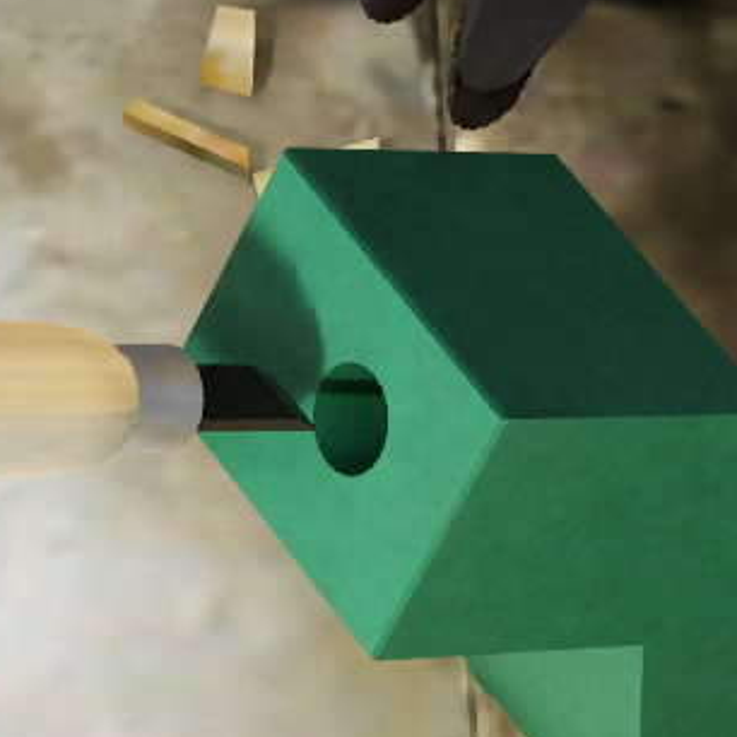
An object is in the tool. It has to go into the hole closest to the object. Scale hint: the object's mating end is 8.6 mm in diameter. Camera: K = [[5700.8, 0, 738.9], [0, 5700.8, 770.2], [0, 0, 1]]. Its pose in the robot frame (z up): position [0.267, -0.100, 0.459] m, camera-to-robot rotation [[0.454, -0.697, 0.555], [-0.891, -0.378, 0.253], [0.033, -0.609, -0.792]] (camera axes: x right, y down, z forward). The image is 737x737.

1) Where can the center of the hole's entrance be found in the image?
(350, 419)
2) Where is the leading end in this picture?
(297, 400)
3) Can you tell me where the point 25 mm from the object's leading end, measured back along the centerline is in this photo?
(59, 402)
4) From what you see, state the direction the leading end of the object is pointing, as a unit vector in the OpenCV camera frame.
[0.68, -0.05, 0.73]
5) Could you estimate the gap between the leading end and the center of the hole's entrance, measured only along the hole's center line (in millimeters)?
3.9 mm
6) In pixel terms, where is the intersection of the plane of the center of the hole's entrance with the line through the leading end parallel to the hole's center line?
(333, 399)
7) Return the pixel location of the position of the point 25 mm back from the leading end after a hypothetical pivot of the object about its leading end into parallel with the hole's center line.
(52, 404)
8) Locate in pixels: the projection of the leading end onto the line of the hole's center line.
(314, 420)
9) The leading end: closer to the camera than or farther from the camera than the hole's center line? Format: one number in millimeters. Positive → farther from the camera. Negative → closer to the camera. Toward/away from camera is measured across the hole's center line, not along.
2.0
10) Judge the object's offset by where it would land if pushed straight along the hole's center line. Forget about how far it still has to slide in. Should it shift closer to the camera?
Yes
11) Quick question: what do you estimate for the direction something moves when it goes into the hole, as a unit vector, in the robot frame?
[0.75, -0.43, -0.50]
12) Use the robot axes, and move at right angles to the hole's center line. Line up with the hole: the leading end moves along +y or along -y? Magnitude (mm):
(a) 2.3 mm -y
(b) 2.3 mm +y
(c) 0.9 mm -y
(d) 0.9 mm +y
a
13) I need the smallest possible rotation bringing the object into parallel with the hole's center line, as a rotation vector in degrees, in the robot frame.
[-1, -1, -1]
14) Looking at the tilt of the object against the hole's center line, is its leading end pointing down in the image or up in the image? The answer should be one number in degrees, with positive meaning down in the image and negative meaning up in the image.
0
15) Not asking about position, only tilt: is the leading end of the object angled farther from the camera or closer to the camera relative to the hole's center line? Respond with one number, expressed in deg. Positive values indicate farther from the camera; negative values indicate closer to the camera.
2
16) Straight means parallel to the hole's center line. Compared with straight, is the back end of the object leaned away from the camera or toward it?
Toward the camera
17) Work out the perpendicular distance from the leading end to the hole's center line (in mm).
2.6 mm
